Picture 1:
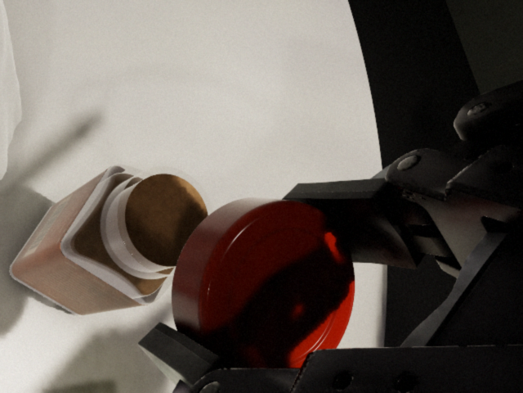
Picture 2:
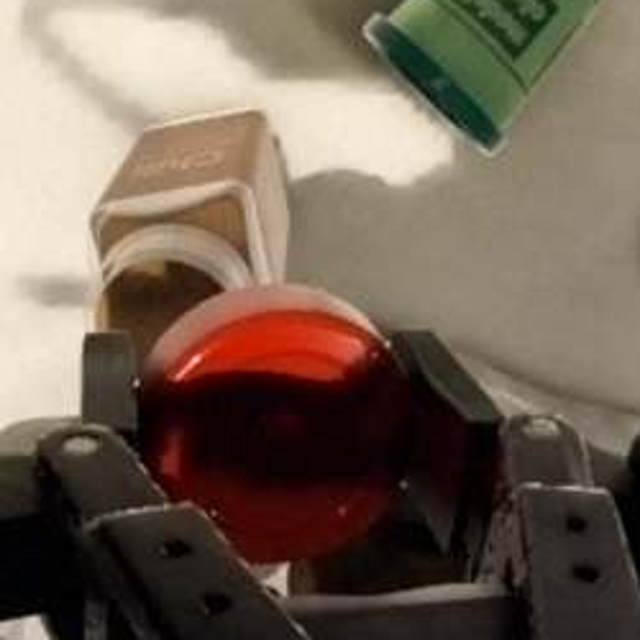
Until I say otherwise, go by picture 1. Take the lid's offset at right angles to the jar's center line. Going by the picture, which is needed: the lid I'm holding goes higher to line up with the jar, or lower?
higher
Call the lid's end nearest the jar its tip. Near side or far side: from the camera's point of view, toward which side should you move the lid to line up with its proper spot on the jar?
Far side
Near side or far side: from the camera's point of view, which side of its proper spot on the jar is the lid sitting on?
Near side
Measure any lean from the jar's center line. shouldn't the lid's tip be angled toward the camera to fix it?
yes
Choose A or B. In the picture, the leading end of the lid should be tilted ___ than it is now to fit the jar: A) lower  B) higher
A
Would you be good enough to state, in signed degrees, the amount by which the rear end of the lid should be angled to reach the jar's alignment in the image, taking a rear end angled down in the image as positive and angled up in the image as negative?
-13.8°
